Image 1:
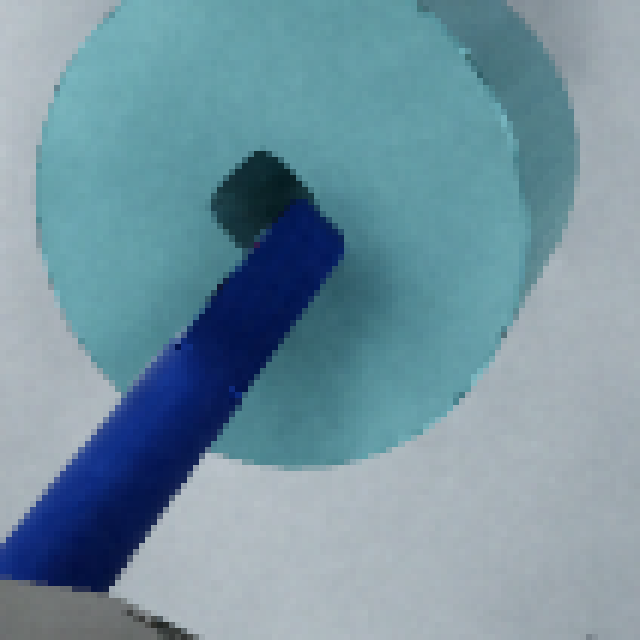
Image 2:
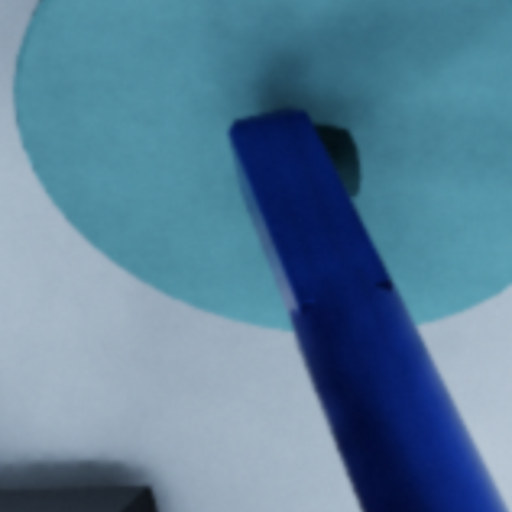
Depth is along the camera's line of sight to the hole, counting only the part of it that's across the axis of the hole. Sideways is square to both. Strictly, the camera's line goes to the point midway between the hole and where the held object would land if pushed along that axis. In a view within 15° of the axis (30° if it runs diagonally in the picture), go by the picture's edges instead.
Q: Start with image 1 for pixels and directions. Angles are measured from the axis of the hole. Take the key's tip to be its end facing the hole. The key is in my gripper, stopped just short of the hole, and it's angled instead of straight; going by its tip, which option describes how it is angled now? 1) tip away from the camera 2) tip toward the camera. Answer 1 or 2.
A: 2

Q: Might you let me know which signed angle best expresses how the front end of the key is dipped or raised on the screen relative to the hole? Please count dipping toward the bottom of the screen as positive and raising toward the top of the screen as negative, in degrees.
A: -13°

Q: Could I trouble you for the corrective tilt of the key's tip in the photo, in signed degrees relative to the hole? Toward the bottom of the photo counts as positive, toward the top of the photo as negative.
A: +13°

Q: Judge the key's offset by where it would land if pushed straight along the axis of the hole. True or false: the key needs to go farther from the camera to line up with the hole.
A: True

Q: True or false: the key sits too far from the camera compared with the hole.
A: False

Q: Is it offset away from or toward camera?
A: Toward

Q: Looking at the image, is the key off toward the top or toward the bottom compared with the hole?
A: It's off toward the bottom of the image.
